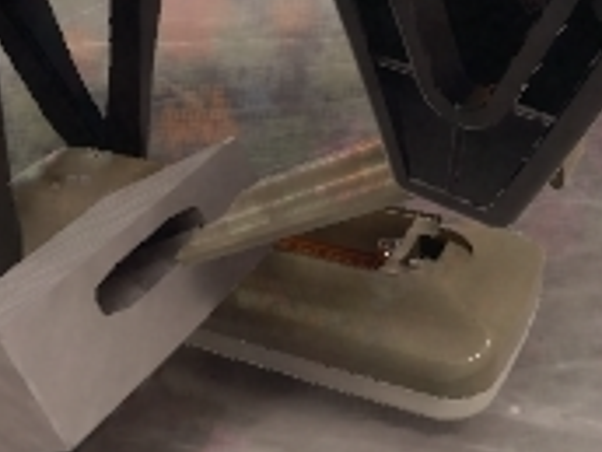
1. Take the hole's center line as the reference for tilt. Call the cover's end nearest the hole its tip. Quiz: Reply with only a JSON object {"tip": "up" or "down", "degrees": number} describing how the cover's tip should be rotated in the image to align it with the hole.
{"tip": "down", "degrees": 2.3}
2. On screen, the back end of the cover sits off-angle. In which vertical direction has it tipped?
Down
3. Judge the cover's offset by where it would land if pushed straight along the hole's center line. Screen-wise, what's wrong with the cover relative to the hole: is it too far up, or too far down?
It's too far up on the screen.
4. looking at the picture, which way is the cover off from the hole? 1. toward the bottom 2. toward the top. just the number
2
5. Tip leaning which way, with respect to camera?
Away from the camera.
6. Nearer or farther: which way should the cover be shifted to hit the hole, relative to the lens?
Nearer
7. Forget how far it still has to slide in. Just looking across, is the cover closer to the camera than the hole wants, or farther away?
farther away
